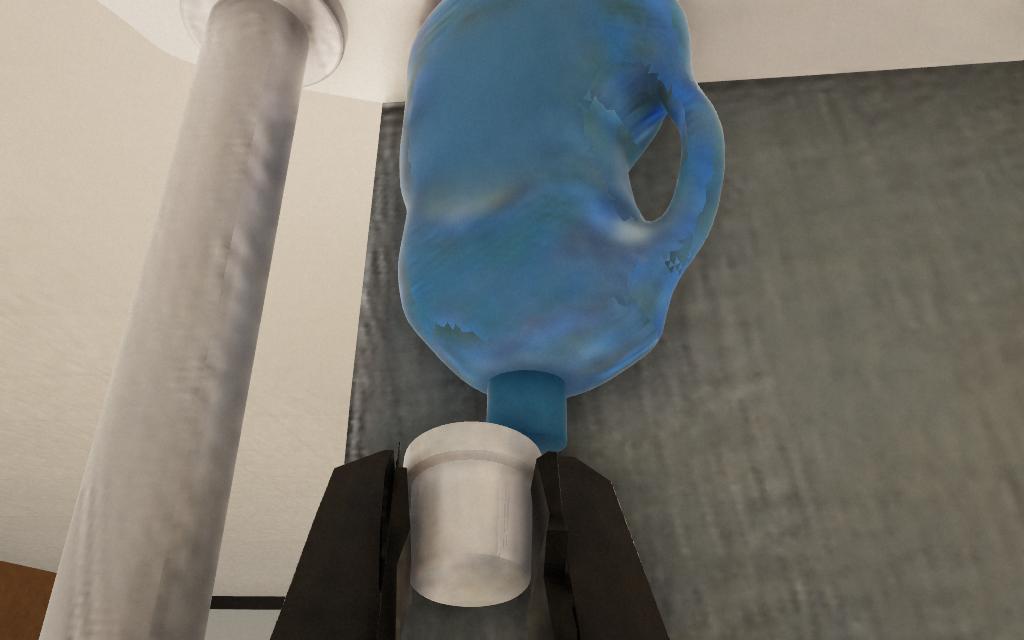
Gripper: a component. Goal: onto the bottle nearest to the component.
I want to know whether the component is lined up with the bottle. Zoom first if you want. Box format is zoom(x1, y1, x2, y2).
zoom(310, 360, 590, 640)
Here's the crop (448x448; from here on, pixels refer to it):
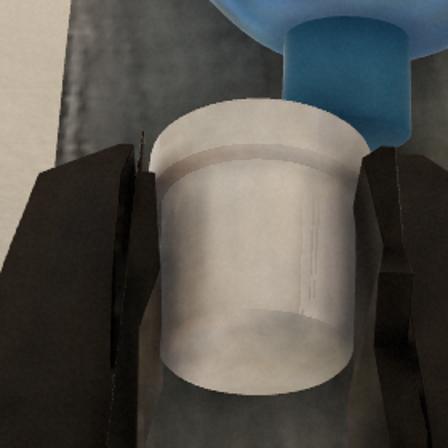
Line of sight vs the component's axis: 57°
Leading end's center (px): (262, 160)

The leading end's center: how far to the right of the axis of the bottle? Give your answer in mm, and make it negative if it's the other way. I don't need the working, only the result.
-9.8
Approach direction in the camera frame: [0.02, -0.89, 0.45]
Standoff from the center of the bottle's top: 3.7 mm
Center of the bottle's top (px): (346, 136)
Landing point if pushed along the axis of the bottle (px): (263, 129)

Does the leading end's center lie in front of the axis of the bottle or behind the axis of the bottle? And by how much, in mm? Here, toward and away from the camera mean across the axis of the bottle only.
In front, 2.0 mm

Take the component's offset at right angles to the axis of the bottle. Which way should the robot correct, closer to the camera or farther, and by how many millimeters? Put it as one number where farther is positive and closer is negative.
+2.0 mm

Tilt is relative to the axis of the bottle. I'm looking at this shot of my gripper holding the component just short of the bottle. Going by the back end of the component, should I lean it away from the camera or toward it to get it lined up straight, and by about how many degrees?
Away from the camera, 17°

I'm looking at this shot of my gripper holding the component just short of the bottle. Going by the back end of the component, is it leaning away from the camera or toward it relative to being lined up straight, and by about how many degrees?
Toward the camera, 17°
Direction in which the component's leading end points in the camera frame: [-0.01, -0.72, 0.69]
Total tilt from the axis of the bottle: 17°
